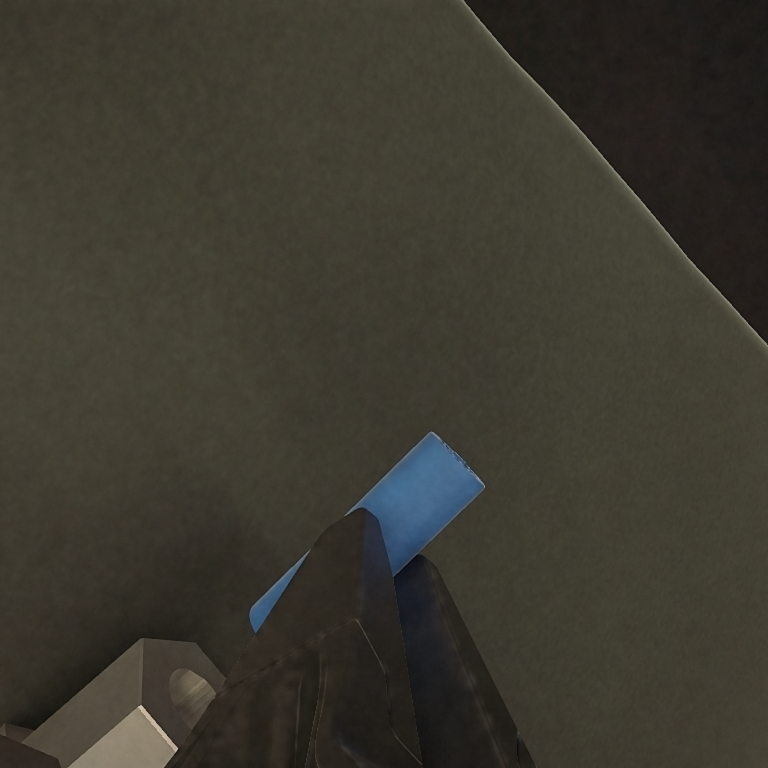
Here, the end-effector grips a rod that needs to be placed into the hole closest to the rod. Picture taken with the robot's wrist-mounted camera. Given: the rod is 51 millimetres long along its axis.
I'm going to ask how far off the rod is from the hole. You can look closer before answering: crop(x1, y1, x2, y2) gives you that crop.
crop(0, 298, 470, 768)
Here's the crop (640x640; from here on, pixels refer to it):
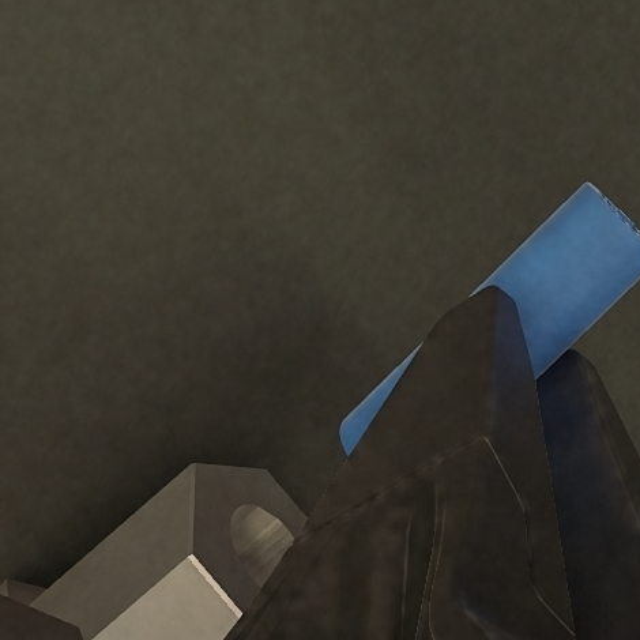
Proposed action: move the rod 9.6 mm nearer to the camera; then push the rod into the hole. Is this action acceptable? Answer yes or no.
No. That move goes the wrong way. Swing the rod's back end 4° toward the bottom of the picture, pivoting on its leading end. Shift the rod 9.6 mm further from the camera. Then push it straight in.
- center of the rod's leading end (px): [372, 464]
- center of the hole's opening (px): [270, 551]
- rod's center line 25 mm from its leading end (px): [495, 344]
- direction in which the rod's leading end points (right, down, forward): [-0.71, 0.70, 0.06]
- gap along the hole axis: 25.0 mm
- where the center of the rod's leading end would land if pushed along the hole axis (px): [243, 575]
